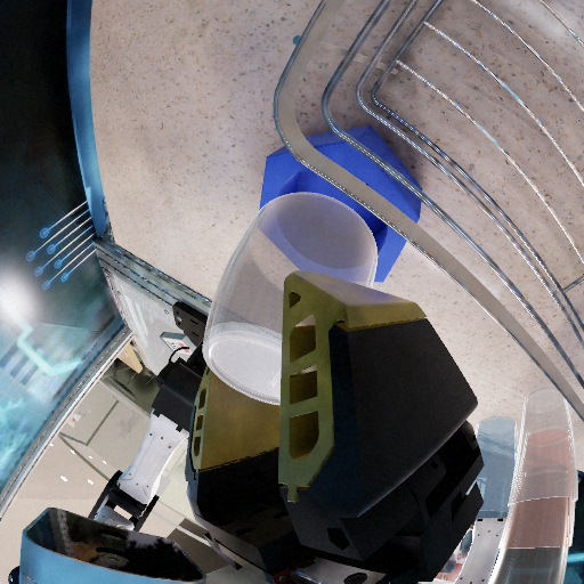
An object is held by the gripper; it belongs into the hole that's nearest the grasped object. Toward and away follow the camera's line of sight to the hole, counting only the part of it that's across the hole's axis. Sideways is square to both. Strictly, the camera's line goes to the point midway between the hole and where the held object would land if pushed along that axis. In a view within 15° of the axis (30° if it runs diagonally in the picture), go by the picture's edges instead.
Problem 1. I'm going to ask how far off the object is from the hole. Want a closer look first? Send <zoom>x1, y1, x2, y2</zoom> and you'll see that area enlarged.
<zoom>90, 140, 450, 500</zoom>
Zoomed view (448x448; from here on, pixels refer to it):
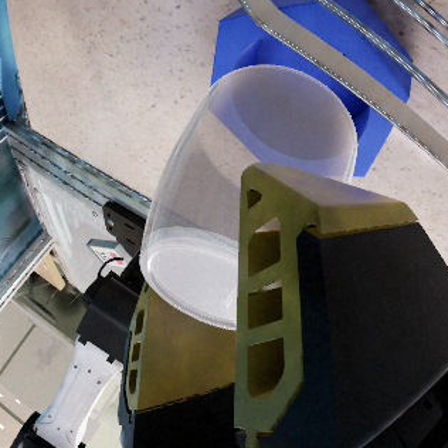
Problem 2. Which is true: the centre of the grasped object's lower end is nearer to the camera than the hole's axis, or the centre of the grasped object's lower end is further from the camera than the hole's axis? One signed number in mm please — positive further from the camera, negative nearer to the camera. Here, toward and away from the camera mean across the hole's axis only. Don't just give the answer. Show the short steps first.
Leading end at (274, 141), hole at (297, 101)
Gap along the axis ≈ 35.6 mm
Pushed straight in, it lands at (298, 102)
Its miss has a component of 0.1 px further from the camera
Scale that way ≈ 1.57 px/mm
Offset = 0.1 / 1.57 = 0.1 mm
So: 0.1
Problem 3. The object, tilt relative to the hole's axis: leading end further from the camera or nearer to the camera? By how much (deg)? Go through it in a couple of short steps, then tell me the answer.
Leading end at (274, 141)
50 mm back along its center line: (239, 221)
If it were straight, that would be at (224, 220)
The difference has a component of 6.5 px nearer to the camera
At about 1.59 px/mm, that's 6.5 / 1.59 = 4.1 mm
Its tail end leans asin(4.1 / 50) = 5° that way, so its leading end points further from the camera
So: 5° further
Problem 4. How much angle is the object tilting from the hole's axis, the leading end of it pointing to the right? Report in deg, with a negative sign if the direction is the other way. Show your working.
Leading end at (274, 141)
50 mm back along its center line: (239, 221)
If it were straight, that would be at (224, 220)
The difference has a component of 13.7 px to the right
At about 2.84 px/mm, that's 13.7 / 2.84 = 4.8 mm
Its tail end leans asin(4.8 / 50) = 6° that way, so its leading end points to the left
So: -6
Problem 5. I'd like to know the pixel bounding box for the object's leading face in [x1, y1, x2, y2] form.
[198, 64, 357, 201]
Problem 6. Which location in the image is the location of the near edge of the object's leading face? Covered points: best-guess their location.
(314, 77)
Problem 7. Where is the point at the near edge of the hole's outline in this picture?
(332, 45)
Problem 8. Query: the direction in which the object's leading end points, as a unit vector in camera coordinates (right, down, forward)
[0.29, -0.66, 0.70]
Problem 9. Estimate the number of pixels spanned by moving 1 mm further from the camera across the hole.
1.6
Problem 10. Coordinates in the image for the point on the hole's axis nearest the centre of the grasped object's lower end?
(272, 139)
